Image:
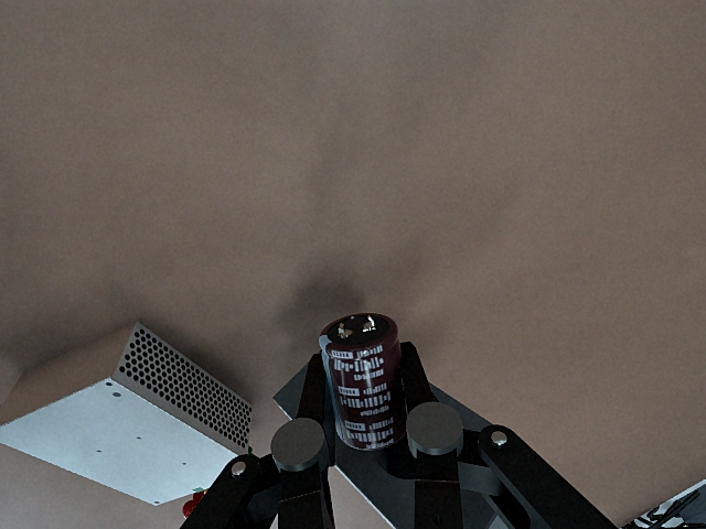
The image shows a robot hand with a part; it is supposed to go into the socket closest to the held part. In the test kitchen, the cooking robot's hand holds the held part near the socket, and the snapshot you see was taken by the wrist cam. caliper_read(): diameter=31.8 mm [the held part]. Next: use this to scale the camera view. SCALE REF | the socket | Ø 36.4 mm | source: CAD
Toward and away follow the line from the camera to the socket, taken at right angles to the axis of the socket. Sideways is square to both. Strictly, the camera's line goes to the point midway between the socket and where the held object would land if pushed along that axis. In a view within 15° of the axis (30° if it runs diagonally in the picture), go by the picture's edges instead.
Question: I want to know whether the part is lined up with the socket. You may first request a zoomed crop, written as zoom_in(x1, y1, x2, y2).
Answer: zoom_in(260, 249, 540, 529)
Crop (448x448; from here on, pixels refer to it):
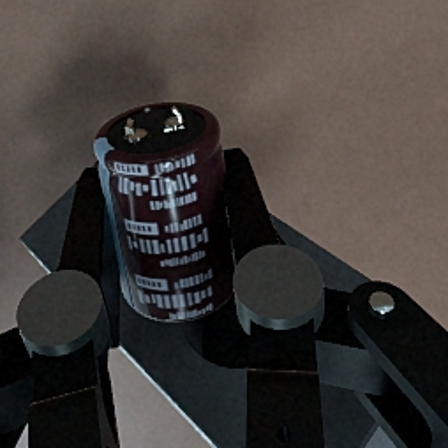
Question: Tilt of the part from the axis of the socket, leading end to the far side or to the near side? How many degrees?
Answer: 18° to the near side
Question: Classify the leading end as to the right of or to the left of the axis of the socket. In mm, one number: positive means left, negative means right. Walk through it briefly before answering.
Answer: Leading end at [180, 280], socket at [238, 301]
Gap along the axis ≈ 20.7 mm
Pushed straight in, it lands at [200, 314]
Its miss has a component of 38.7 px left
Scale that way ≈ 3.48 px/mm
Offset = 38.7 / 3.48 = 11.1 mm
Answer: +11.1
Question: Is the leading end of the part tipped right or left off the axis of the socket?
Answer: left
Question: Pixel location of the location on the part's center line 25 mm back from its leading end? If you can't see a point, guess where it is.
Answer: [167, 201]
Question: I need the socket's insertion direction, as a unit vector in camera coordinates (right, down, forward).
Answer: [0.32, 0.71, 0.63]
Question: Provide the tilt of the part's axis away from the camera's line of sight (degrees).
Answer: 51
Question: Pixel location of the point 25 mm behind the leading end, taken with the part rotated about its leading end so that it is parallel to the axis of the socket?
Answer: [151, 233]
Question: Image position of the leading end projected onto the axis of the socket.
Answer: [220, 267]
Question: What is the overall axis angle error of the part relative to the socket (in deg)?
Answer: 25
